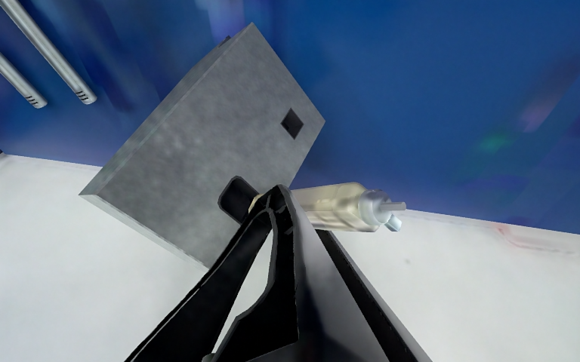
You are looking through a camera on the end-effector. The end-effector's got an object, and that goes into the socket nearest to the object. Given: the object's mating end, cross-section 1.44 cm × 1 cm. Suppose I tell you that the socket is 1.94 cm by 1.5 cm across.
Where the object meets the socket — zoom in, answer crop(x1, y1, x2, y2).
crop(200, 120, 390, 310)
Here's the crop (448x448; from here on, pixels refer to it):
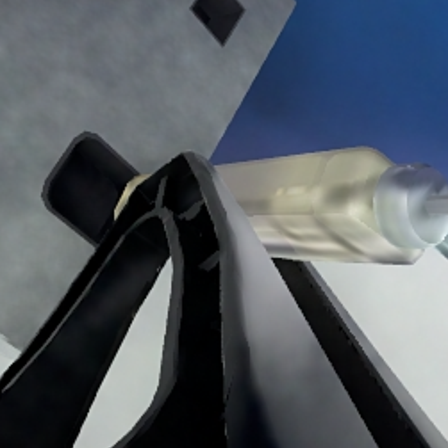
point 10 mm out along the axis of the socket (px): (134, 196)
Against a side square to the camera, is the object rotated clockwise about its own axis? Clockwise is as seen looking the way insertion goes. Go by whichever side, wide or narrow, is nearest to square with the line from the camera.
yes
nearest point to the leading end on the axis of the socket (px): (121, 195)
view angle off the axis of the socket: 33.0°
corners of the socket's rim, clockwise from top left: (86, 129), (155, 192), (116, 259), (39, 197)
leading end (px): (148, 215)
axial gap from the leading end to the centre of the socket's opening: 6.4 mm
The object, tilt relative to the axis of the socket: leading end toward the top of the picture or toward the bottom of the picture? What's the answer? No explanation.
down
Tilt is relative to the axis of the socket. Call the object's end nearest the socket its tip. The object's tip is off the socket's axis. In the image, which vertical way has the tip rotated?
Down
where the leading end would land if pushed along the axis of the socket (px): (127, 214)
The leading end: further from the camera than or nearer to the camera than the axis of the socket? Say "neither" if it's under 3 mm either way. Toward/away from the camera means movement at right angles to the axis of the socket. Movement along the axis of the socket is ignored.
further
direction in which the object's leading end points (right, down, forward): [-0.59, 0.10, 0.80]
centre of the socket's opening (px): (101, 195)
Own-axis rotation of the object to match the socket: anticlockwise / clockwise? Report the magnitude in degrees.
6.6° clockwise
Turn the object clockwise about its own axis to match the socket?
yes
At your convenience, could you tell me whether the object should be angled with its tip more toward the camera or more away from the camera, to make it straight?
Toward
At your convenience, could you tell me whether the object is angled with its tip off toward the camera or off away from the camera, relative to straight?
Away
